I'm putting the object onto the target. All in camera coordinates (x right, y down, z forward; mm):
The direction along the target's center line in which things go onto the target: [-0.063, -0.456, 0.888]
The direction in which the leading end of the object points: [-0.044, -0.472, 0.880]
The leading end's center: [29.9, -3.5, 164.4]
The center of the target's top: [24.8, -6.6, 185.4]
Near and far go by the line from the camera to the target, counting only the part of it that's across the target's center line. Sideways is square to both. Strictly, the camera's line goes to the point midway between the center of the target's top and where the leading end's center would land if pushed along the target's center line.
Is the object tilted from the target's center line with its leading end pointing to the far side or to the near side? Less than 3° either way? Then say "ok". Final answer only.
ok

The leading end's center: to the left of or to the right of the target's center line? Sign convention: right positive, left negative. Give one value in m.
+0.0064

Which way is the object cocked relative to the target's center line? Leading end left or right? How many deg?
Right, 1°

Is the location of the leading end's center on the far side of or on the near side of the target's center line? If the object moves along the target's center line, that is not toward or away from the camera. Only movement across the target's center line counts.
Near side
